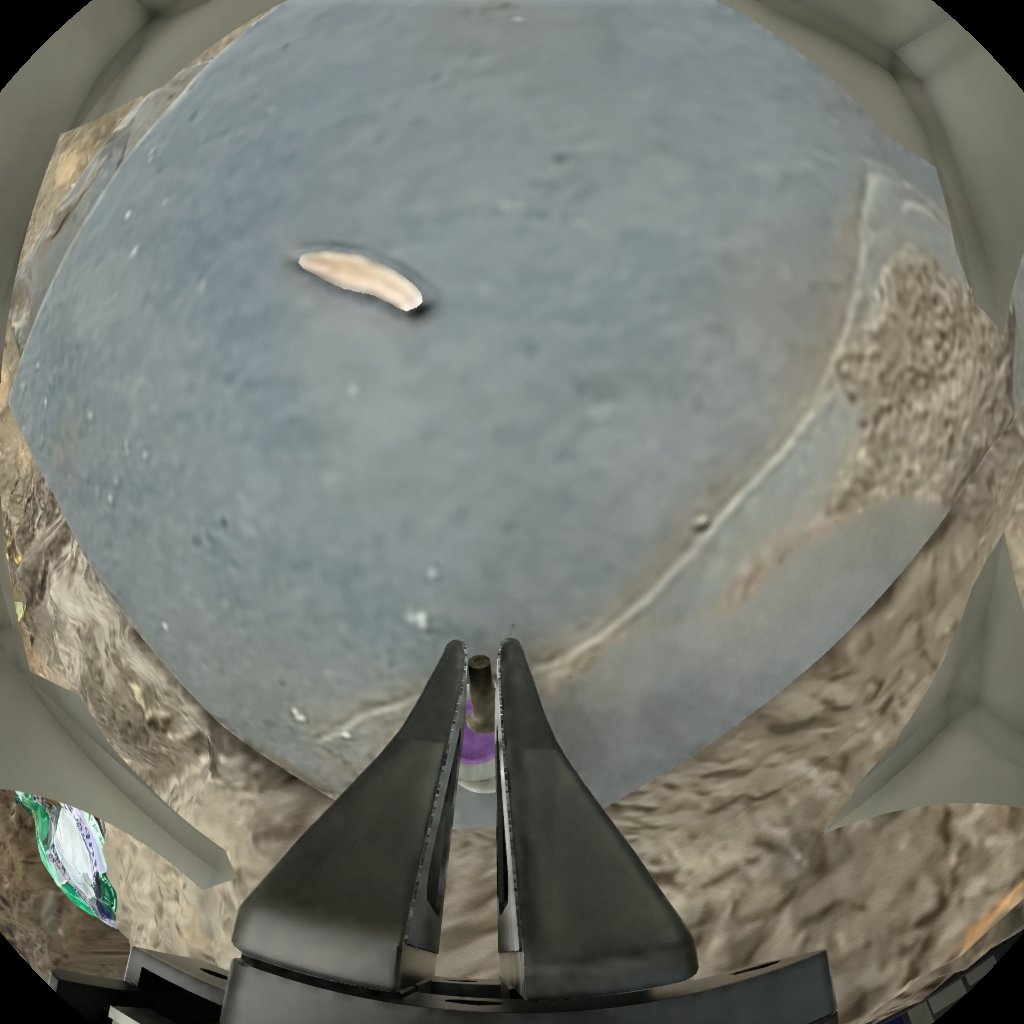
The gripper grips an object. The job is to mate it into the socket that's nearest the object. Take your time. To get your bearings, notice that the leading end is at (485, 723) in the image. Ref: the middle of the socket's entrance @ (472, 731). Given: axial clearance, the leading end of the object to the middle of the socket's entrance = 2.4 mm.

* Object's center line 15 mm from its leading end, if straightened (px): (480, 709)
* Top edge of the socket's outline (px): (473, 703)
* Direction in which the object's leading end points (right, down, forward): [0.04, 0.94, 0.35]
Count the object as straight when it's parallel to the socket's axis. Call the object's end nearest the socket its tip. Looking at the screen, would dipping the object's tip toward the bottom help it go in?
No
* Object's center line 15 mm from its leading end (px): (481, 682)
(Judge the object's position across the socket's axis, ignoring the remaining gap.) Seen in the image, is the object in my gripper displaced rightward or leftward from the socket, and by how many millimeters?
Rightward, 3.7 mm
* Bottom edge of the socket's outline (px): (472, 760)
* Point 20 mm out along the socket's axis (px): (462, 712)
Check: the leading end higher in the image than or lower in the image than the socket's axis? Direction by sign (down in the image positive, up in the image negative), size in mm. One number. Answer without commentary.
-1.6
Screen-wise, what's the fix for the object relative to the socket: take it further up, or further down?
Take it further down on the screen.
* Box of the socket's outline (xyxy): [443, 703, 502, 760]
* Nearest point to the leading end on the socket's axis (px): (471, 729)
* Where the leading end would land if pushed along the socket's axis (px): (486, 725)
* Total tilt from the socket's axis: 29 deg
